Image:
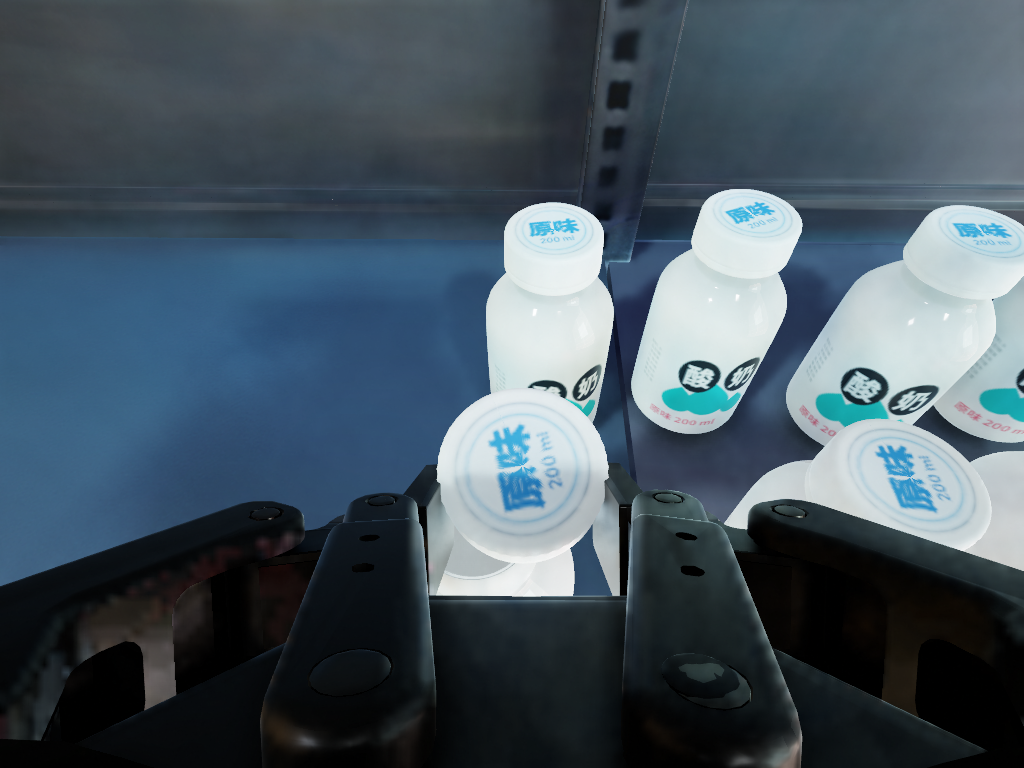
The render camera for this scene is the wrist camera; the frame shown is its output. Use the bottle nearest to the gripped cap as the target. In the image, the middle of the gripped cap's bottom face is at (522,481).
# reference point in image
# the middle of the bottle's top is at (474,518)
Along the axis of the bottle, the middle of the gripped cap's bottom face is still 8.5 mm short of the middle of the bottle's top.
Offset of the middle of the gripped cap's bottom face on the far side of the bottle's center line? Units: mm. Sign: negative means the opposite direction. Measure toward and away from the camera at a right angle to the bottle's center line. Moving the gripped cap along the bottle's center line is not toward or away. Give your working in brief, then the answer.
Lower end at (522,481), bottle at (474,518)
Gap along the axis ≈ 8.5 mm
Pushed straight on, it lands at (522,495)
Its miss has a component of 18.7 px further from the camera
Scale that way ≈ 3.54 px/mm
Offset = 18.7 / 3.54 = 5.3 mm
Answer: 5.3
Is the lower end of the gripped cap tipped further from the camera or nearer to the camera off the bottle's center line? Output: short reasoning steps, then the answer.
If it were straight, the gripped cap would be seen about 27° from end-on
It's seen about 12° from end-on
Its top leans 27 - 12 = 15° nearer to the camera, so its lower end points further from the camera
Answer: further
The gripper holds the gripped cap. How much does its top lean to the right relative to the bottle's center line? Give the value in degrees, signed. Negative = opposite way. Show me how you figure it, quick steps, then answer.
Lower end at (522,481)
10 mm back along its center line: (522,472)
If it were straight, that would be at (522,462)
The difference has a component of 1.4 px to the left
At about 4.18 px/mm, that's 1.4 / 4.18 = 0.3 mm
Its top leans asin(0.3 / 10) = 2° that way, so its lower end points to the right
Answer: -2
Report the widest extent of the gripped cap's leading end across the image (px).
156
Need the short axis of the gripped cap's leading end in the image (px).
155
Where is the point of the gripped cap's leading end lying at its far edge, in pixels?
(515,407)
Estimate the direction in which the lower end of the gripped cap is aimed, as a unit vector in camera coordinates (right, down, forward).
[0.02, 0.38, 0.93]
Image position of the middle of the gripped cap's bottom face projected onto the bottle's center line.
(472,504)
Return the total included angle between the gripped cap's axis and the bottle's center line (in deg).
15
